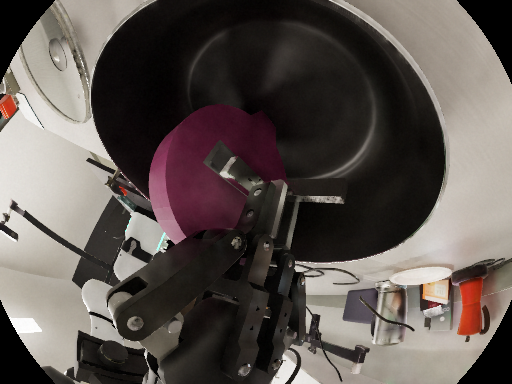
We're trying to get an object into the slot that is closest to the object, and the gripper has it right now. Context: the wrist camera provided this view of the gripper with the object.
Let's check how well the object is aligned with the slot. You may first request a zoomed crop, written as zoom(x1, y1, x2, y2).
zoom(110, 50, 360, 300)
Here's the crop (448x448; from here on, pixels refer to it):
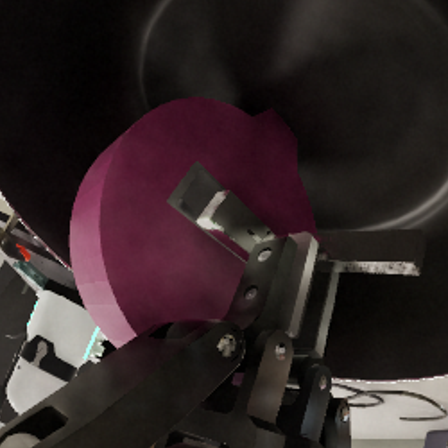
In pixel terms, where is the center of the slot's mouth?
(241, 234)
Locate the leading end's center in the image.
(252, 250)
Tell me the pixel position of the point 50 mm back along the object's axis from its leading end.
(364, 245)
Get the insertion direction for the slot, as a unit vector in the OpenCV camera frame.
[-0.75, 0.13, 0.65]
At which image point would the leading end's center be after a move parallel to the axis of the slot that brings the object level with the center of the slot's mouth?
(244, 251)
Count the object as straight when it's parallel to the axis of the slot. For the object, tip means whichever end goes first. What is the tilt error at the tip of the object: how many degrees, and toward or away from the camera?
5° away from the camera
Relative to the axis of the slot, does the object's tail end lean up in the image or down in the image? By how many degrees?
Down, 5°
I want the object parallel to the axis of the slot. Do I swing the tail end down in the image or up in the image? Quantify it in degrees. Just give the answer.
Up, 5°
